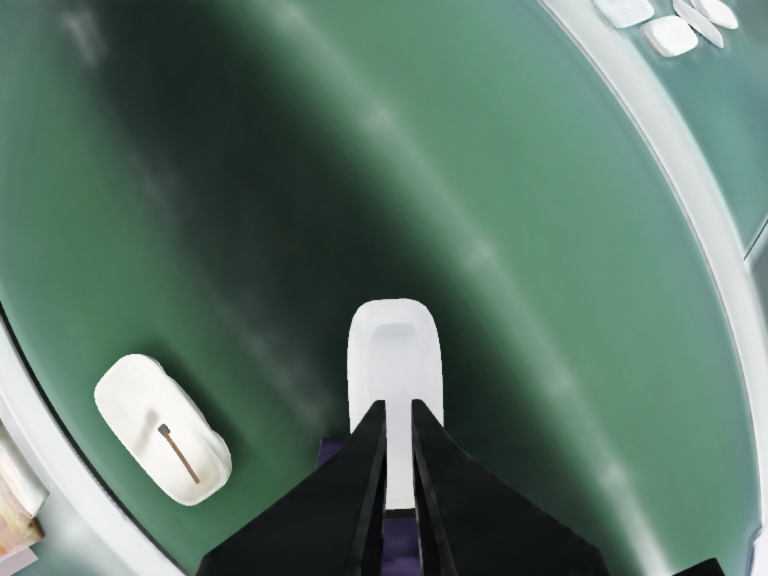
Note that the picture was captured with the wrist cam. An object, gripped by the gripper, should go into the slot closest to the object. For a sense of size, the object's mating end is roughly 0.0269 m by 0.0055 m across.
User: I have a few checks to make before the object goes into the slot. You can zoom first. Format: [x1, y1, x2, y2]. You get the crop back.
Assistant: [250, 246, 580, 576]
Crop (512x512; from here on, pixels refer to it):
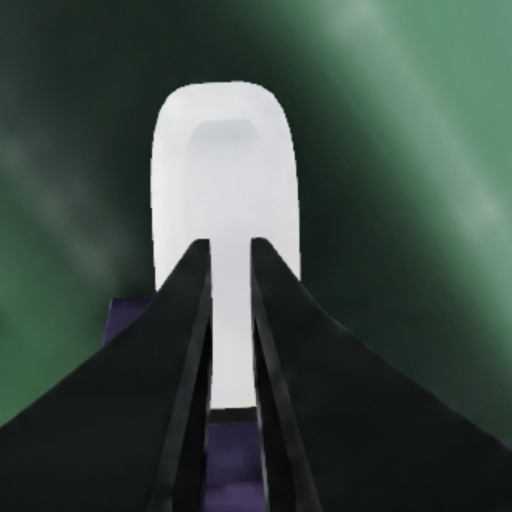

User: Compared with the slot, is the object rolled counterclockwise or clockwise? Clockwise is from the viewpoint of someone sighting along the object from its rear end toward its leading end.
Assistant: clockwise

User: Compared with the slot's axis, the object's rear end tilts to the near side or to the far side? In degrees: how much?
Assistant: far side, 4°

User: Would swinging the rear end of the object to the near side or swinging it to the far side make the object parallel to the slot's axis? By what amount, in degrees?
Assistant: near side, 4°

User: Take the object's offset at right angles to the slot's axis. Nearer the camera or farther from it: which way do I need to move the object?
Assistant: Farther from it.

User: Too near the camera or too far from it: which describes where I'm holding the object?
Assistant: Too near the camera.
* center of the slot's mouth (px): (233, 412)
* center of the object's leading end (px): (231, 405)
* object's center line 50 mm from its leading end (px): (224, 181)
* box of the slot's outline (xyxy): [167, 398, 298, 424]
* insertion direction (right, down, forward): [0.03, 1.00, 0.03]
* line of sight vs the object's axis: 60°
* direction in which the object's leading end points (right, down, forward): [0.03, 1.00, -0.05]

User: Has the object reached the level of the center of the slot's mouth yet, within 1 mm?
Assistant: no
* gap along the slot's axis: 3.9 mm
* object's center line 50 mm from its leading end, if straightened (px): (227, 185)
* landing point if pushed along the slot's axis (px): (231, 419)
